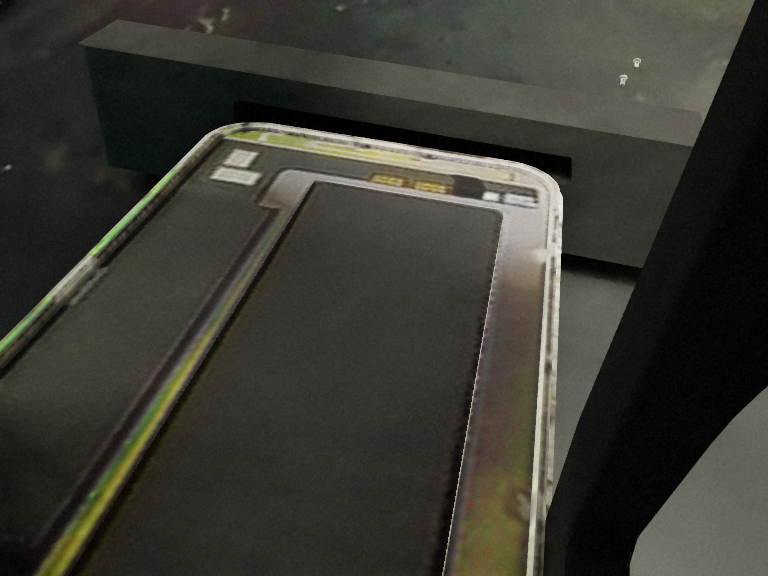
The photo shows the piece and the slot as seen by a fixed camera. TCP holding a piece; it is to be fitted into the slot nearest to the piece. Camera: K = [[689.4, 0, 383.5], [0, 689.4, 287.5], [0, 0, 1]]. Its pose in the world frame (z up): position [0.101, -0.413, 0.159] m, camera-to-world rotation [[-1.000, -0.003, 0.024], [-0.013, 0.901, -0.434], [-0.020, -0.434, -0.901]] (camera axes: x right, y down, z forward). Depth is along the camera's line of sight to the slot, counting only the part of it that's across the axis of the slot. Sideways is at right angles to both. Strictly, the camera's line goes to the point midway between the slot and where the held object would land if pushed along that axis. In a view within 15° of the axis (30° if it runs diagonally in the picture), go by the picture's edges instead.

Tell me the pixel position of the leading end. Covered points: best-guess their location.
[391, 145]
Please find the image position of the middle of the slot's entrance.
[397, 141]
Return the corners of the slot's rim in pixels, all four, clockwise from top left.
[233, 99], [576, 158], [569, 186], [235, 126]
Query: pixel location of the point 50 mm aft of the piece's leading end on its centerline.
[321, 275]
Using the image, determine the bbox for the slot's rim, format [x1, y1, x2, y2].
[233, 99, 576, 186]
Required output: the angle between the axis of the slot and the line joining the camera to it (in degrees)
29.3°
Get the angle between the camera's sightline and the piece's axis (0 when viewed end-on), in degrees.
28.4°
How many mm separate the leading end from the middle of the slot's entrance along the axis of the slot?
7.9 mm
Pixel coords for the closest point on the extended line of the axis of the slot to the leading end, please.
[389, 157]
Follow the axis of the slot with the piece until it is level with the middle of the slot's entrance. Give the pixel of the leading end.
[398, 130]
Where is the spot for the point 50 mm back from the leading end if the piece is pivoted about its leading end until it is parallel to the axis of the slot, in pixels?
[322, 282]
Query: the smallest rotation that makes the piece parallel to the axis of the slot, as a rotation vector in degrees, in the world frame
[-2, 0, 0]
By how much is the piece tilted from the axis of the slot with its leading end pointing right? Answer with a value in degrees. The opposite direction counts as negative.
+0.8
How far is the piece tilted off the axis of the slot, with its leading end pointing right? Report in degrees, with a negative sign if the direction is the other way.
+0.8
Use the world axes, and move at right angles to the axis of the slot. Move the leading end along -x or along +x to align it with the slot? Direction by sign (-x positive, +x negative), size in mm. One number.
-0.3
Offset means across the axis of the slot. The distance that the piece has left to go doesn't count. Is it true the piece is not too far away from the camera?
Yes
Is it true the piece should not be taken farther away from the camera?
No
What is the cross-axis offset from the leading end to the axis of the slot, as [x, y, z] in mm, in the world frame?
[0.3, 1.2, -2.7]
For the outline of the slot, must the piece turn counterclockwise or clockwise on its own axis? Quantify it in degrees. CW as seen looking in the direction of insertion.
clockwise, 1.0°
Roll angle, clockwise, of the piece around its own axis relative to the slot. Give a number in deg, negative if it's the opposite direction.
-1.0
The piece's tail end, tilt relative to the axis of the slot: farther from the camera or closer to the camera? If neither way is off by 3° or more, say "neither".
neither
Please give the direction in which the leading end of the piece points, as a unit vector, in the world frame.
[-0.22, -0.87, -0.45]
